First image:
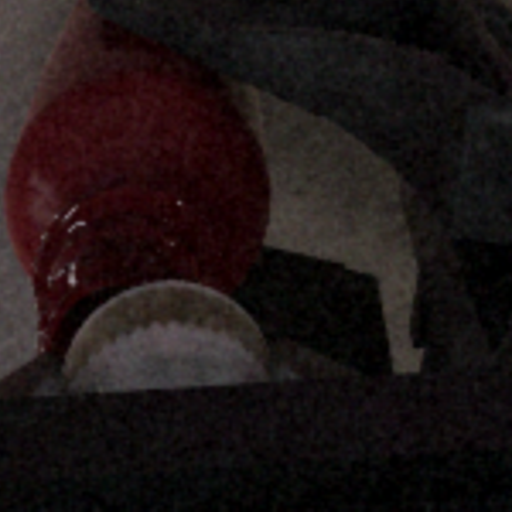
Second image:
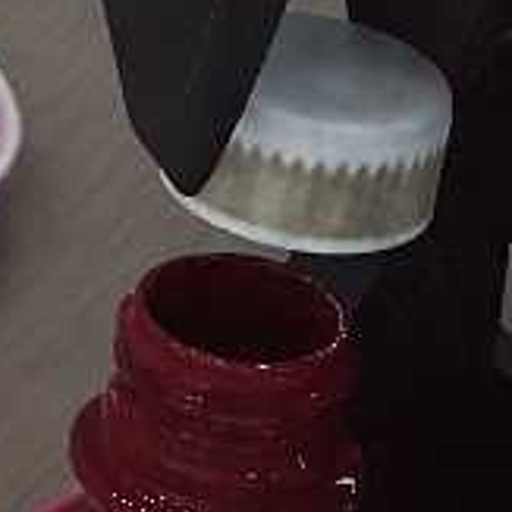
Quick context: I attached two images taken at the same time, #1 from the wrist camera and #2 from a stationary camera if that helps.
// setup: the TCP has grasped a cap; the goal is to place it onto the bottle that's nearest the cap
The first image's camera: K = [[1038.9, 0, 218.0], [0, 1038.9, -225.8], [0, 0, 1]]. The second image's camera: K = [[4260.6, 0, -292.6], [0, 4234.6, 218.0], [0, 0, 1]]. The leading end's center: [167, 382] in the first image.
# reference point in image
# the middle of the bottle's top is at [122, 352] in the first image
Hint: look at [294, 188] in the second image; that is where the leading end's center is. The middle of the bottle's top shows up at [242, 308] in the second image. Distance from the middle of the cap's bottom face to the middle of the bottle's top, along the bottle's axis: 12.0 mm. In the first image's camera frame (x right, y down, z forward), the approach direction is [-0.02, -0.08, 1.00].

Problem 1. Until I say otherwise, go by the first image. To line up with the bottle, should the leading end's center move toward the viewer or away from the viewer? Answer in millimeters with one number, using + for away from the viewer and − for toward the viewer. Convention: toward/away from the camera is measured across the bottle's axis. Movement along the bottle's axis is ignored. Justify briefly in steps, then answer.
The first image: leading end at [167, 382], bottle at [122, 352]
The second image: leading end at [294, 188], bottle at [242, 308]
Let g be the gap along the axis, d the offset away from the first image's camera, and s the offset to the right in the first image
s ≈ 7.0 mm
In the first image it looks 3.3 mm out along the axis: 0.56 g + 0.83 d - 0.03 s = 3.3
In the second image it looks 14.0 mm out along the axis: 0.85 g - 0.42 d + 0.31 s = 14.0
Solving: g = 12.0 mm, d = -3.9 mm
Answer: 3.9
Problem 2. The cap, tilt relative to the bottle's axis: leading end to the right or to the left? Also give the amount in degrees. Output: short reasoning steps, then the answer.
Leading end at [167, 382]
10 mm back along its center line: [170, 430]
If it were straight, that would be at [165, 432]
The difference has a component of 4.5 px to the right
At about 7.51 px/mm, that's 4.5 / 7.51 = 0.6 mm
Its tail end leans asin(0.6 / 10) = 3° that way, so its leading end points to the left
Answer: 3° left
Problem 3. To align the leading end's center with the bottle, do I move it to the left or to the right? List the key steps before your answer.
Leading end at [167, 382], bottle at [122, 352]
Gap along the axis ≈ 12.0 mm
Pushed straight on, it lands at [169, 331]
Its miss has a component of 45.5 px to the right
Scale that way ≈ 6.48 px/mm
Offset = 45.5 / 6.48 = 7.0 mm
Answer: Left
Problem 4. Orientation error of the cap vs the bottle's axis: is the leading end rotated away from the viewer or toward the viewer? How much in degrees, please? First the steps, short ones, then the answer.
If it were straight, the cap would be seen about 35° from end-on
It's seen about 33° from end-on
Its tail end leans 35 - 33 = 2° toward the viewer, so its leading end points away from the viewer
Answer: 2° away
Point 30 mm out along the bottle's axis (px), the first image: [105, 503]
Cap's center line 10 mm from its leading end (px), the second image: [311, 108]
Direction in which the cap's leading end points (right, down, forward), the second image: [-0.12, 0.88, 0.47]
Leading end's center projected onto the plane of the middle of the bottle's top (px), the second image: [278, 280]
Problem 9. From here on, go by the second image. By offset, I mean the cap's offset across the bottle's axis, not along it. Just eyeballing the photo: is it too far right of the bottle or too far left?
It's too far right.
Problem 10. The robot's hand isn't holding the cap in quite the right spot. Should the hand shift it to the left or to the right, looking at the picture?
It should shift it to the left.
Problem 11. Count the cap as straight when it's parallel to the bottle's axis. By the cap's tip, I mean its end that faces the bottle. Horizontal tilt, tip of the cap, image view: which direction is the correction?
Right
